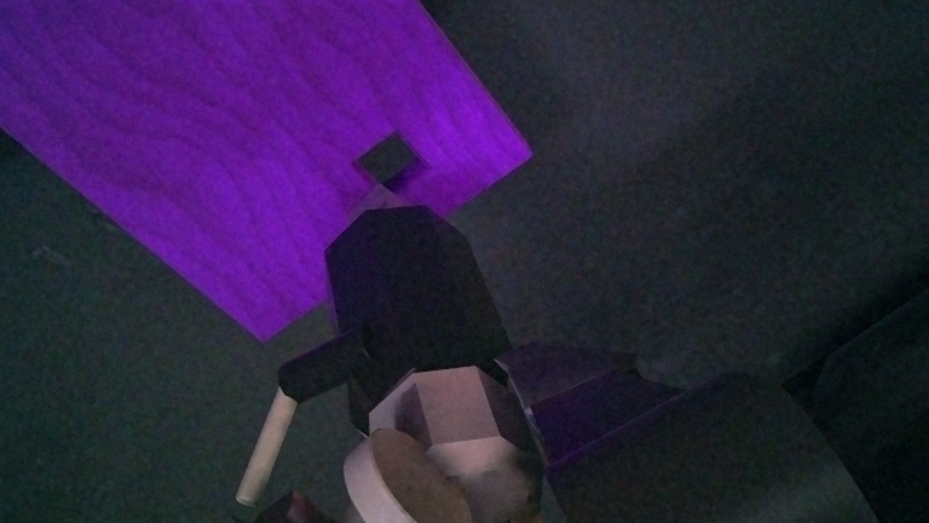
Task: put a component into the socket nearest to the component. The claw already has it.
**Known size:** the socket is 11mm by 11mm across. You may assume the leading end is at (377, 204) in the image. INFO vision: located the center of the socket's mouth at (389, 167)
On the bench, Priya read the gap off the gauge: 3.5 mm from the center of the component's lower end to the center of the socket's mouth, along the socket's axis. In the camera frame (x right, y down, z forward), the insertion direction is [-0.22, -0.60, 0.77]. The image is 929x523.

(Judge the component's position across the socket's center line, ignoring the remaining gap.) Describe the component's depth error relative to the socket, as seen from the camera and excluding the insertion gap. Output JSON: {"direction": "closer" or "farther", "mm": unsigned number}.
{"direction": "farther", "mm": 5.4}
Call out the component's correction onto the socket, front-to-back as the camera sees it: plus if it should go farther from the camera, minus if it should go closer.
-5.4 mm
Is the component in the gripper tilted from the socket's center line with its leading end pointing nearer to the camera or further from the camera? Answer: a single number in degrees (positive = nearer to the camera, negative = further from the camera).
-4
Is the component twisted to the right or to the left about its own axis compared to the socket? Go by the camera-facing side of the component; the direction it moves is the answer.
Left
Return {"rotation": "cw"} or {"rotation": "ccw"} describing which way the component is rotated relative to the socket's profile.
{"rotation": "ccw"}
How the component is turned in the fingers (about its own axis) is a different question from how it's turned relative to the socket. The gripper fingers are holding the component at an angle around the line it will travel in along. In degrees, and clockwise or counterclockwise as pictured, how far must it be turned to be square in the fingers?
14 degrees, clockwise
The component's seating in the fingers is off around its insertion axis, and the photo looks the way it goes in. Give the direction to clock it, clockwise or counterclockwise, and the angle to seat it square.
clockwise, 14°
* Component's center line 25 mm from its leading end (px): (397, 270)
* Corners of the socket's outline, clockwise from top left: (349, 165), (396, 131), (429, 169), (383, 201)
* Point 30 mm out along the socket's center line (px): (417, 254)
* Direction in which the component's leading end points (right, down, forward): [-0.21, -0.53, 0.82]
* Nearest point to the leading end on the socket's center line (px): (392, 176)
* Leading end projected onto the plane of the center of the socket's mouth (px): (374, 194)
